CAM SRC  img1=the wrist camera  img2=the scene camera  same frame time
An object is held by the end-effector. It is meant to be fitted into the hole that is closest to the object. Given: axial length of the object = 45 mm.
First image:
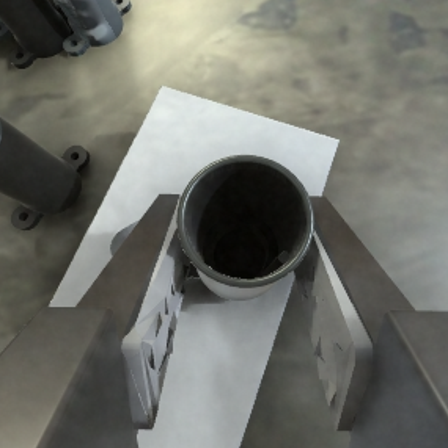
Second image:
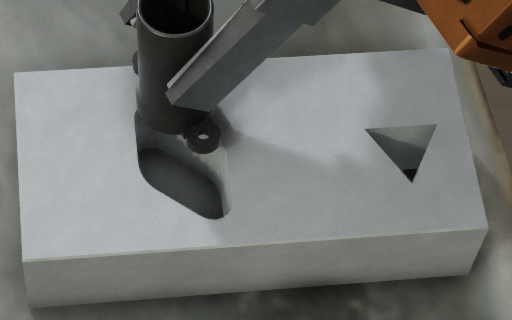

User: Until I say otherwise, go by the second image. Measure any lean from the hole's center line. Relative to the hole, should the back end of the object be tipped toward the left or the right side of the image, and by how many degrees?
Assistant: Toward the right side, 2 degrees
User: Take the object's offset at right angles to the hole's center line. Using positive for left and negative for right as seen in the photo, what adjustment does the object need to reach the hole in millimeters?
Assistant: -3 mm
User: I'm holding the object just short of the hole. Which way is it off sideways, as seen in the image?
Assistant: Left.
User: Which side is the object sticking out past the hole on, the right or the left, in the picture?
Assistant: left
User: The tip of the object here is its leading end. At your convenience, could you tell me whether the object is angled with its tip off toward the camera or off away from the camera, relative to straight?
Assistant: Toward
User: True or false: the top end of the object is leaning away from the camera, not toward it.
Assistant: True
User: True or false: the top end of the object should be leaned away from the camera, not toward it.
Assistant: False
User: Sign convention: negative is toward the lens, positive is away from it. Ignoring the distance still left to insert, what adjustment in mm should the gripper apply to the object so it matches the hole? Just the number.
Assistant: -18
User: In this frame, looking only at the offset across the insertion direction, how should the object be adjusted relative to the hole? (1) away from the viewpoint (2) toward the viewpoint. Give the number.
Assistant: 2
